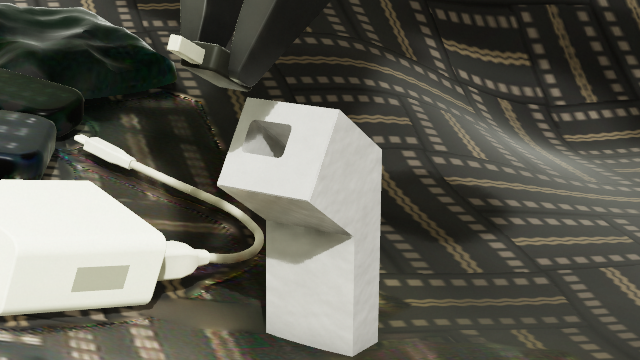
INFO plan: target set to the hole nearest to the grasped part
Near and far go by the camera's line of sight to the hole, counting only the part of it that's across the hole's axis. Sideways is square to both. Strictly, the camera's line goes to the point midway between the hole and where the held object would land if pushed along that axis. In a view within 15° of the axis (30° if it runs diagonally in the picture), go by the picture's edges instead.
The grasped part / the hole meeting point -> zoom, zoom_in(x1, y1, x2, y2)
zoom_in(140, 0, 380, 240)
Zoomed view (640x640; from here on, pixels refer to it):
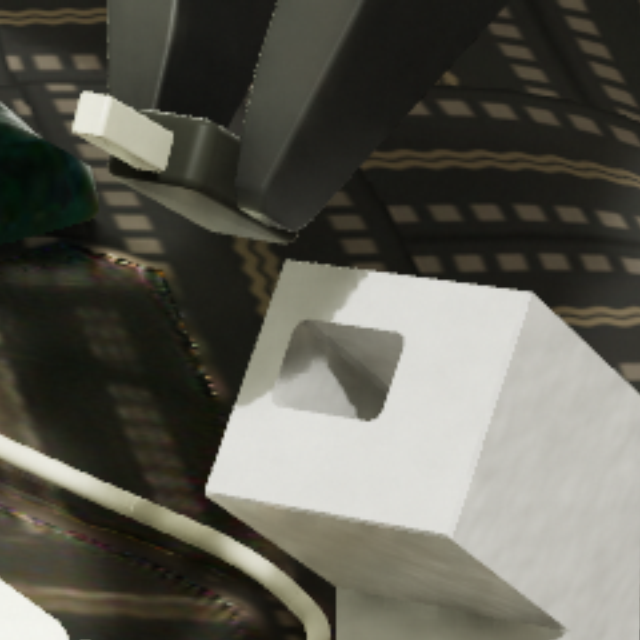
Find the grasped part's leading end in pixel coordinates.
(262, 207)
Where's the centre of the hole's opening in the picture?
(337, 369)
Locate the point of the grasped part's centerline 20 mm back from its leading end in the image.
(174, 156)
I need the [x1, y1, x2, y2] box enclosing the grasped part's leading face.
[208, 167, 317, 248]
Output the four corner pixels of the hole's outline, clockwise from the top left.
(297, 317), (408, 333), (378, 423), (267, 405)
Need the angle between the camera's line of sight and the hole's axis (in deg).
38
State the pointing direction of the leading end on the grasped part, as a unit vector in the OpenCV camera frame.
[0.37, 0.17, 0.91]
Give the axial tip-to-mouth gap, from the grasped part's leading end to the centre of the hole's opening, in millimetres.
20.7
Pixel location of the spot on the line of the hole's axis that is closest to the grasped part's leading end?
(240, 290)
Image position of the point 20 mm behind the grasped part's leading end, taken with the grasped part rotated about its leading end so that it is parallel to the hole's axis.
(161, 120)
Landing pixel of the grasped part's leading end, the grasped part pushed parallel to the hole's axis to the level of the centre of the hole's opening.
(357, 289)
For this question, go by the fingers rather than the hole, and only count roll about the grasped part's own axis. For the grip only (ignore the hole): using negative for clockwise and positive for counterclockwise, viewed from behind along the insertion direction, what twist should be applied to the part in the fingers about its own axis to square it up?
-4°
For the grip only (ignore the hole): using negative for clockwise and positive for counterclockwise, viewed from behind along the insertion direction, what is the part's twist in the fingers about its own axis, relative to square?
4°
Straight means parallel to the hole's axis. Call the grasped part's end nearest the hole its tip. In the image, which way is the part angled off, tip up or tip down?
Tip up
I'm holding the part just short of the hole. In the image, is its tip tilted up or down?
Up
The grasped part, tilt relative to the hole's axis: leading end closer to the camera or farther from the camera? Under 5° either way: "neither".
farther
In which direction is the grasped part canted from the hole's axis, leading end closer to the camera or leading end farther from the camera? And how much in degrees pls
11° farther
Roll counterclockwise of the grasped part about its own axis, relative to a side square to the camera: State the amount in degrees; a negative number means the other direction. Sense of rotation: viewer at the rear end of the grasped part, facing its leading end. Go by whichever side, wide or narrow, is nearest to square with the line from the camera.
18
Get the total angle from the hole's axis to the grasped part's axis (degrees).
13
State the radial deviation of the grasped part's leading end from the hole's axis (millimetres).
9.3
